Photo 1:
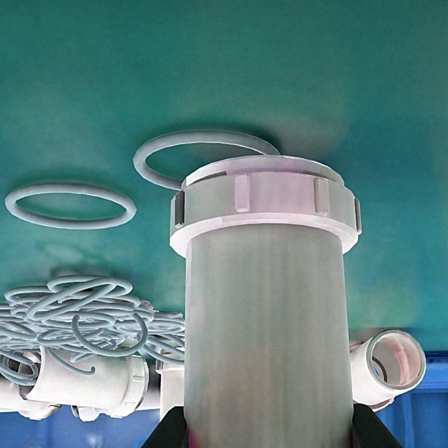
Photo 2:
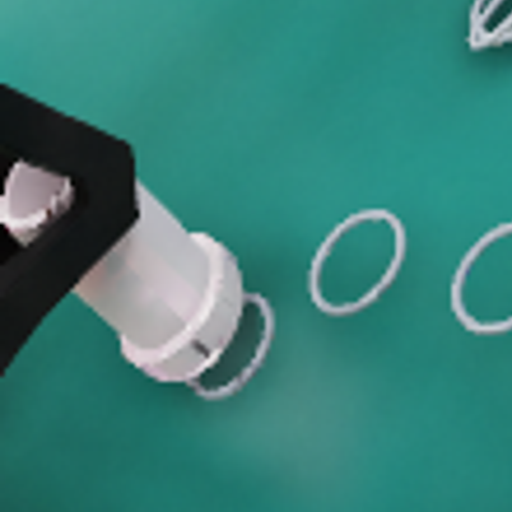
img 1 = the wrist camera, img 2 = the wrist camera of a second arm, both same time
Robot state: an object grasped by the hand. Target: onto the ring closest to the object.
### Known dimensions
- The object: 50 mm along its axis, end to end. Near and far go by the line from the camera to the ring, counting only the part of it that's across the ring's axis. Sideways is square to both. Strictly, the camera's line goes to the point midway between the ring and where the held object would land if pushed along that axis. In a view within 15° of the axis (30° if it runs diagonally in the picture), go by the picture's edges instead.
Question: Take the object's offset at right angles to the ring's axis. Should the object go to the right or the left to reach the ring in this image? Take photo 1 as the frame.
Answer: The left
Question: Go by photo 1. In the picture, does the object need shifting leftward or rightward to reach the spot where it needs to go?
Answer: It needs shifting leftward.
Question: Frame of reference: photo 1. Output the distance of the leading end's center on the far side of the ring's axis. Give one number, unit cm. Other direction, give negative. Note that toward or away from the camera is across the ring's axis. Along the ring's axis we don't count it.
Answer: 0.20
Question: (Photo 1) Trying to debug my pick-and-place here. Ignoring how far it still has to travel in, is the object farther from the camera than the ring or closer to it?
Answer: Farther
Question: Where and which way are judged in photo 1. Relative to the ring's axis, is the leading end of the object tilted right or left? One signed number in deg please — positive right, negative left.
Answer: -1
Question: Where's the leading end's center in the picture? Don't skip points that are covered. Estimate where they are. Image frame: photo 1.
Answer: x=262, y=185
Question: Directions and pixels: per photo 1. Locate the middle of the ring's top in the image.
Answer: x=208, y=169
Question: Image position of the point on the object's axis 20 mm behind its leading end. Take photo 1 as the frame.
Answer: x=265, y=306
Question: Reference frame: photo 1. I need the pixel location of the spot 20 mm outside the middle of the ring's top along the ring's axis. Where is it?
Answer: x=206, y=291
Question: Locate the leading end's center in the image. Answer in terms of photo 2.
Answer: x=198, y=324
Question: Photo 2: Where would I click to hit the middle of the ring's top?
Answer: x=226, y=343
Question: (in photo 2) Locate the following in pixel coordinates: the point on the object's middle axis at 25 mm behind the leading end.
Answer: x=123, y=253
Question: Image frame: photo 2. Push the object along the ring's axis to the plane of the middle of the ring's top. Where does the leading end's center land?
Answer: x=204, y=330
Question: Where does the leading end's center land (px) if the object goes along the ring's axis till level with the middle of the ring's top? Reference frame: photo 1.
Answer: x=262, y=173
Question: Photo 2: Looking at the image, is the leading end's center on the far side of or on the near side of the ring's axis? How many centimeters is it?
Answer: 0.90 cm to the far side
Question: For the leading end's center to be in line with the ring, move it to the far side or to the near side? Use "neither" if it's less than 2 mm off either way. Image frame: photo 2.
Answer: Near side
